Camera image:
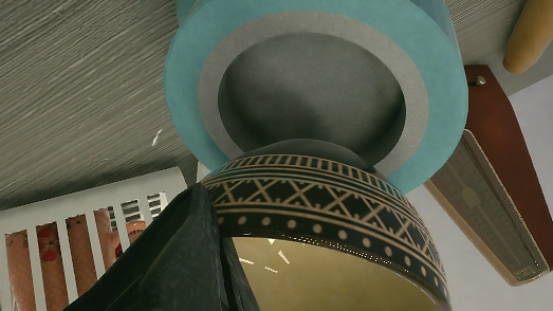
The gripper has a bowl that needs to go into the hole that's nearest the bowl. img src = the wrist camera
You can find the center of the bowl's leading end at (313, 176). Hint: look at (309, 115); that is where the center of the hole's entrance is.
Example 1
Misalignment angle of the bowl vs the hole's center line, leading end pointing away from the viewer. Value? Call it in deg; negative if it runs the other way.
-8
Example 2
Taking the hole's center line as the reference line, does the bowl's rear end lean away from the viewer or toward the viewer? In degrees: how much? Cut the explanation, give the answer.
8° away
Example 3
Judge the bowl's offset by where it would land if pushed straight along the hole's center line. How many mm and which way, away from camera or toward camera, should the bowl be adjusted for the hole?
22.6 mm toward the camera.
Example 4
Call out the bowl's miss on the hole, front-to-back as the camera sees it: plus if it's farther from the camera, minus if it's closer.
+22.6 mm
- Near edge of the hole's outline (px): (321, 33)
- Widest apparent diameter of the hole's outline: 189 px
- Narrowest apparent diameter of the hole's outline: 145 px
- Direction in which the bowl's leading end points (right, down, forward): [0.17, -0.74, 0.65]
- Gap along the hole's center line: 14.7 mm
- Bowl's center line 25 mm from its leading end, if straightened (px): (307, 220)
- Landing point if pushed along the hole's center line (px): (317, 153)
